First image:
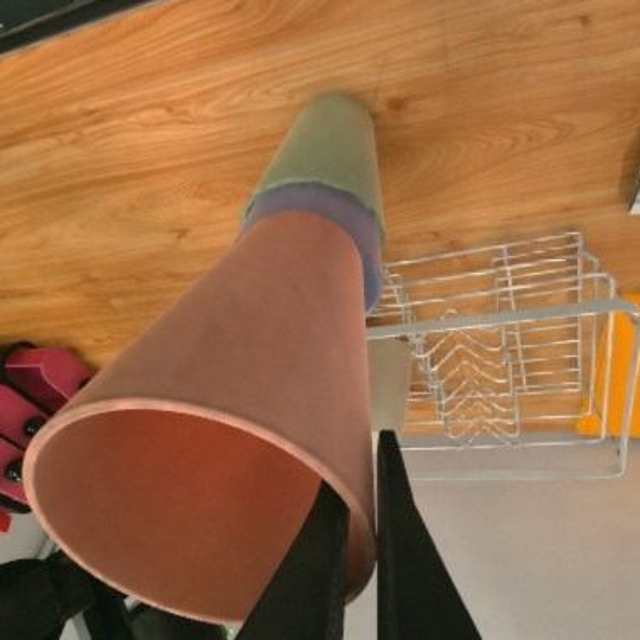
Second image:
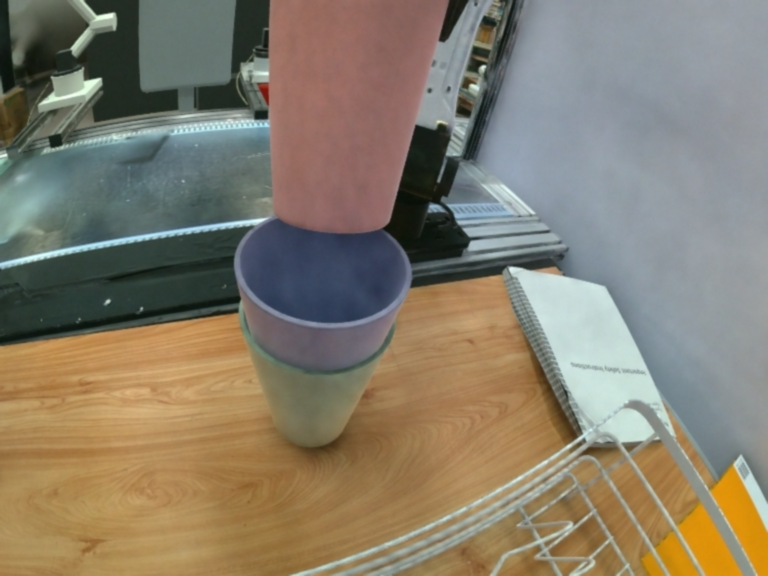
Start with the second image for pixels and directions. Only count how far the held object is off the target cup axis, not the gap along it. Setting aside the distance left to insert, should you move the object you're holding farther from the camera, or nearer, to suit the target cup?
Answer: Nearer

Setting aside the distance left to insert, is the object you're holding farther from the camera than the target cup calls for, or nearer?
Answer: Farther

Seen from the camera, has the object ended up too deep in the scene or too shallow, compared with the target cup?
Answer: Too deep

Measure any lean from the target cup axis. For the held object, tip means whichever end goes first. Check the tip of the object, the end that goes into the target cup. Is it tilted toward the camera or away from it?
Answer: Toward the camera

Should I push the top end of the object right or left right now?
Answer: Right

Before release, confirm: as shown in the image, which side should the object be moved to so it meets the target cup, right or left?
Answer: Left
